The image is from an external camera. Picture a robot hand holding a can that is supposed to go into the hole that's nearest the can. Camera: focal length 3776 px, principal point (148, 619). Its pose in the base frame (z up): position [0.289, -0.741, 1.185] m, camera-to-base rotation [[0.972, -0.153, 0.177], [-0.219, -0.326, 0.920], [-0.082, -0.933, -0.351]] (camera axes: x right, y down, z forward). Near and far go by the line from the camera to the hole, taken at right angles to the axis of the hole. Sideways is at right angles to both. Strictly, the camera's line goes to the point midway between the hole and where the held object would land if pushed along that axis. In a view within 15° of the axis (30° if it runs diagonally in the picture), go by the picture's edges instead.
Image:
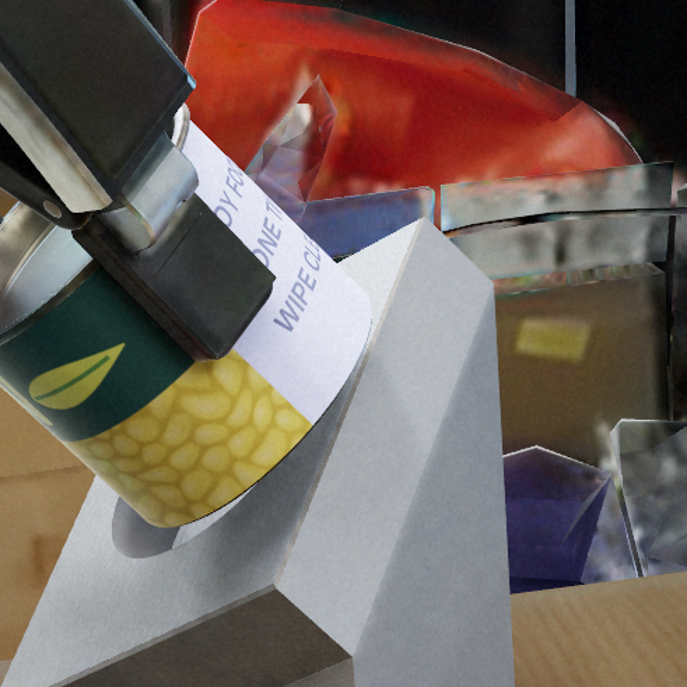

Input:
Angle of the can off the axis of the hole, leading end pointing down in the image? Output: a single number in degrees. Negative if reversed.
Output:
0.9
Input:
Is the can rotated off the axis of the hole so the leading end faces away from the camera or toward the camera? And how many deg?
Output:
Toward, 1.0°
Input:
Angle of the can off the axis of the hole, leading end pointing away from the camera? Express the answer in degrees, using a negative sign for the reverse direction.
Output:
-1.0
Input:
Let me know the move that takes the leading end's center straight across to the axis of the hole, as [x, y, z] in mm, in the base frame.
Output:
[-8.6, 35.9, -7.3]
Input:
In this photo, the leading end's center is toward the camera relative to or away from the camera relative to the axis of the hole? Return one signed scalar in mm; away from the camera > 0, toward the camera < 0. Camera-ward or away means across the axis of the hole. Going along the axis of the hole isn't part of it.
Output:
-36.3
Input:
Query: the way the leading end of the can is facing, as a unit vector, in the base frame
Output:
[0.64, -0.02, -0.77]
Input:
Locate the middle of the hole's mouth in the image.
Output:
(219, 438)
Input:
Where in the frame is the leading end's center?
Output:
(256, 407)
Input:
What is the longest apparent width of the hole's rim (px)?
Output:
304 px
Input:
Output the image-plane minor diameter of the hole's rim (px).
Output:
111 px
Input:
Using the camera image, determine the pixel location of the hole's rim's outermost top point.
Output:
(322, 326)
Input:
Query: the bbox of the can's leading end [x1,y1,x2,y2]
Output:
[143, 288, 374, 529]
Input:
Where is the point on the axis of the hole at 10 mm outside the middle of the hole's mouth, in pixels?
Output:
(187, 408)
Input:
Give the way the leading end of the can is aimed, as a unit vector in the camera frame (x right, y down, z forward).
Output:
[0.69, 0.63, 0.37]
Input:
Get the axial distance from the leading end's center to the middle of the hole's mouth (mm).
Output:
13.0 mm
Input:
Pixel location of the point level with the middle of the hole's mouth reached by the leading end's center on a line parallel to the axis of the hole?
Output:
(300, 448)
